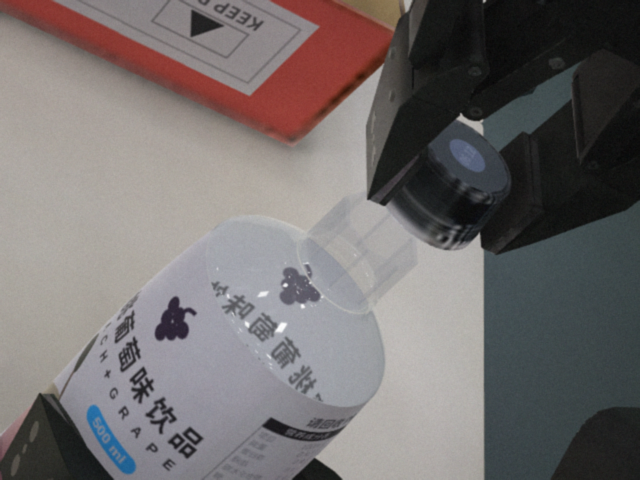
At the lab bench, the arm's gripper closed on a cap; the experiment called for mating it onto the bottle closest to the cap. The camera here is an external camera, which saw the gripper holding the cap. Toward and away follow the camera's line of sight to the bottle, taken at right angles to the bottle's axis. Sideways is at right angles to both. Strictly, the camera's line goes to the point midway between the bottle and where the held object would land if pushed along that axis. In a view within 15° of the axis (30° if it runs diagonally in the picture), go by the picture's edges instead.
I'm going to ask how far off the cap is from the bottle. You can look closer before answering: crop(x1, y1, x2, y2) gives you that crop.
crop(270, 130, 490, 350)
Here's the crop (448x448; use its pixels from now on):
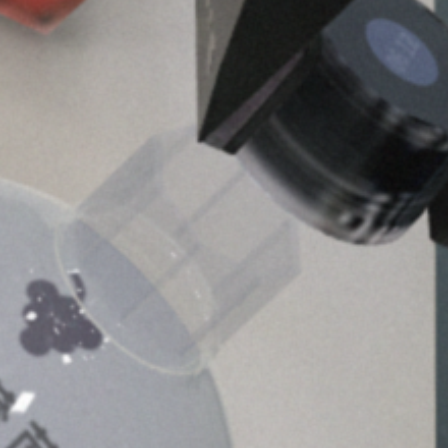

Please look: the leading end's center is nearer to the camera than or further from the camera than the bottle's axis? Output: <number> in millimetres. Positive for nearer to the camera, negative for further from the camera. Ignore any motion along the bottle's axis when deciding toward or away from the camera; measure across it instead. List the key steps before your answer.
Leading end at (313,154), bottle at (228,202)
Gap along the axis ≈ 9.5 mm
Pushed straight on, it lands at (267,197)
Its miss has a component of 32.2 px further from the camera
Scale that way ≈ 3.81 px/mm
Offset = 32.2 / 3.81 = 8.5 mm
=> -8.5

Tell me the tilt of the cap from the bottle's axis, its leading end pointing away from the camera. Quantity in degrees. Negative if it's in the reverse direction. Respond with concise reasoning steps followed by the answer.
If it were straight, the cap would be seen about 61° from end-on
It's seen about 60° from end-on
Its back end leans 61 - 60 = 1° nearer to the camera, so its leading end points further from the camera
=> 1

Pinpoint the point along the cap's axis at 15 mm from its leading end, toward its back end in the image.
(379,79)

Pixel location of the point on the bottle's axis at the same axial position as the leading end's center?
(274,159)
